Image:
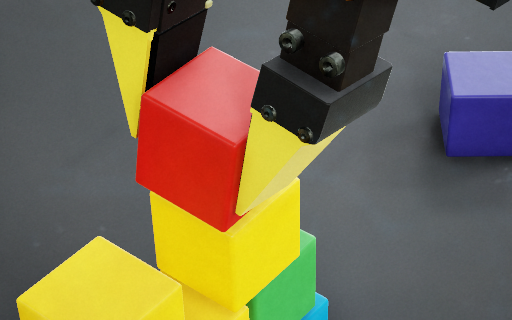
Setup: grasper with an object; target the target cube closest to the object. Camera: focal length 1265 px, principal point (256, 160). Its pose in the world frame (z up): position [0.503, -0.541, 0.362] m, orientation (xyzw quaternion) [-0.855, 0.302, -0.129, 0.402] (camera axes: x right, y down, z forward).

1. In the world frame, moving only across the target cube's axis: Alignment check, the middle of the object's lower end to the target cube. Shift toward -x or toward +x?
+x
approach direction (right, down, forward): [0.02, 0.76, 0.64]

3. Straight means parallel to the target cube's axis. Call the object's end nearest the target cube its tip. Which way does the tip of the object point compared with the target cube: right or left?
Left

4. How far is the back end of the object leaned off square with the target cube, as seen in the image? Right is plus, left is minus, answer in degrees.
8°
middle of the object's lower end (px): (212, 180)

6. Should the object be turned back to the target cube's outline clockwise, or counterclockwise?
clockwise

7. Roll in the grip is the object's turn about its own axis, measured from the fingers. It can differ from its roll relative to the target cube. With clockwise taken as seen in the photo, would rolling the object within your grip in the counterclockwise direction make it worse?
Yes
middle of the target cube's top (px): (224, 184)
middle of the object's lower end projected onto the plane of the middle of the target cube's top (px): (213, 195)

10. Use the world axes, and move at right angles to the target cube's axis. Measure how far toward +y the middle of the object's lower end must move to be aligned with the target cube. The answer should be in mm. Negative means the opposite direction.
1.7

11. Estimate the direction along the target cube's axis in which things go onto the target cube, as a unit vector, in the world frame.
[0.00, 0.00, -1.00]

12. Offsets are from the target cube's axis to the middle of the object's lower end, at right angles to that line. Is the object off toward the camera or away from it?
toward

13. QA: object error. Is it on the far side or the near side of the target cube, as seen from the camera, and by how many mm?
Near side, 4.4 mm

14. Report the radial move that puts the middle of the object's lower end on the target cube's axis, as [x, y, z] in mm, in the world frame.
[5.3, 1.7, 0.0]

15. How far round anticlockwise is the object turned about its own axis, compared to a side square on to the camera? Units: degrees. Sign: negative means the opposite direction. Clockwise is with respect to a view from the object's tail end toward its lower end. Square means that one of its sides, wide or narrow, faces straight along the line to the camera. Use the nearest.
-32

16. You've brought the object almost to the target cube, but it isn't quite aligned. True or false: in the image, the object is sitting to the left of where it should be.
True

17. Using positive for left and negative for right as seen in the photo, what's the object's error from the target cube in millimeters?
+3.4 mm
